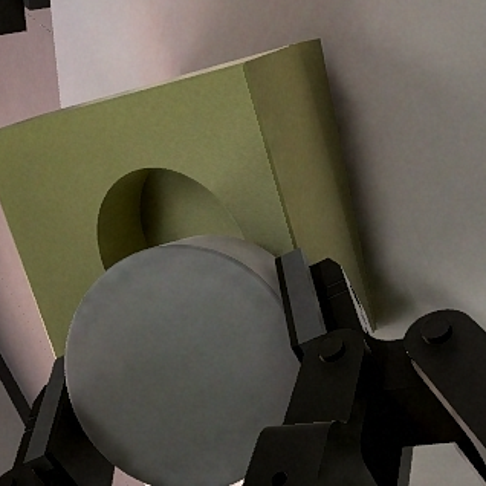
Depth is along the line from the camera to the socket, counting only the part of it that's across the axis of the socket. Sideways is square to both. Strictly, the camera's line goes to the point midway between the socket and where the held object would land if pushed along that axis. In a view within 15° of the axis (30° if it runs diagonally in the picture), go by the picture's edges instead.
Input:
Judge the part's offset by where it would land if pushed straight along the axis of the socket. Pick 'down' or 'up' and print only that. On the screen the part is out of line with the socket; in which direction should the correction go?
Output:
up
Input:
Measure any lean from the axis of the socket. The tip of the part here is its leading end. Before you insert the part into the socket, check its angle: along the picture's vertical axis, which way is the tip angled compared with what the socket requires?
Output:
Down
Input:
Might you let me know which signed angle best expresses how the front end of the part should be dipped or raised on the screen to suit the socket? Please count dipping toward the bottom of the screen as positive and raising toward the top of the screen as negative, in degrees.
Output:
-2.0°
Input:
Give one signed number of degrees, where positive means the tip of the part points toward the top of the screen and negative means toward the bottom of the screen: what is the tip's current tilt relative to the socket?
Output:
-2.0
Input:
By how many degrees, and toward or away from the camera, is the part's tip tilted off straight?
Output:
27.4 degrees, away from the camera.
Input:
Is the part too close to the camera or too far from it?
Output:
Too close
